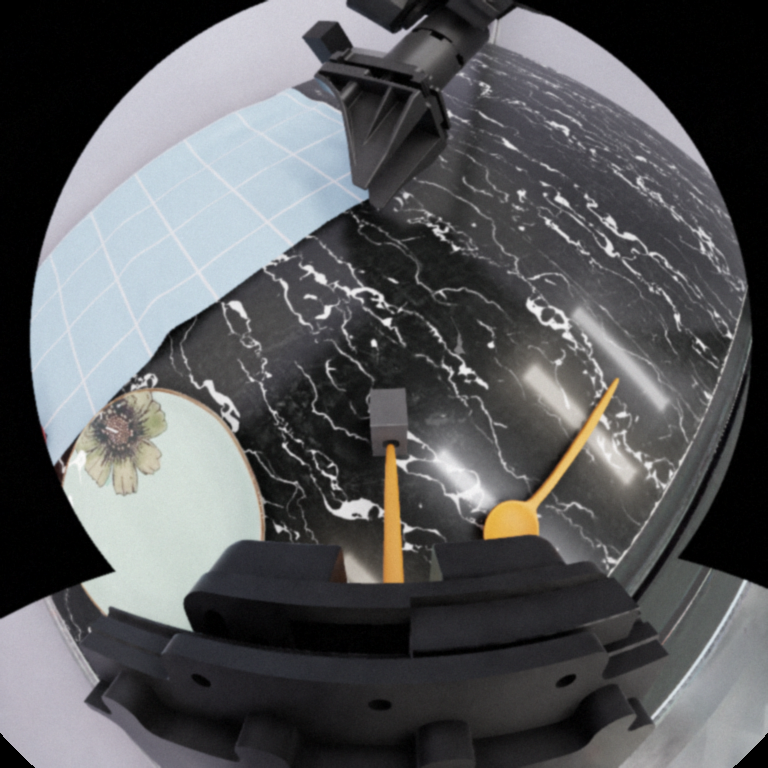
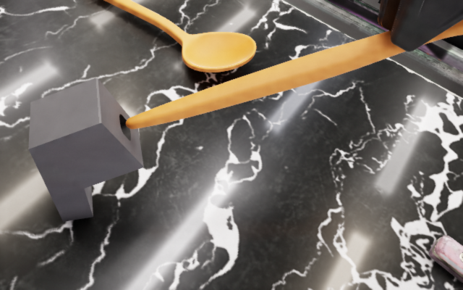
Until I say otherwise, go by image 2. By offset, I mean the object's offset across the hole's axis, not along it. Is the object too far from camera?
No

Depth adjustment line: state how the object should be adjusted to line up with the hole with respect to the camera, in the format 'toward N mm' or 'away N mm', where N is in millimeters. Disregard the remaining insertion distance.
away 1 mm

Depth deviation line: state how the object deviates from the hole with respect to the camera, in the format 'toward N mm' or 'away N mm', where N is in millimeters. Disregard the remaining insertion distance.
toward 1 mm

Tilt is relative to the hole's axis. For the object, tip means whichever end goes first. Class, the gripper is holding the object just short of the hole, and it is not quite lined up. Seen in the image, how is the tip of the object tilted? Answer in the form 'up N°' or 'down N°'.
up 3°

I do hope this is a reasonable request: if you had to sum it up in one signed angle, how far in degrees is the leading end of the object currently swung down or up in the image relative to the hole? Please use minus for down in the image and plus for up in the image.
+3°

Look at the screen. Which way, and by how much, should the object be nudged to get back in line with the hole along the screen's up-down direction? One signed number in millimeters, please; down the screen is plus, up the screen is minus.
+1 mm

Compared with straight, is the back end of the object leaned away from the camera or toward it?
Away from the camera

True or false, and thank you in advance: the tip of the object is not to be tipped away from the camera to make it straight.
False
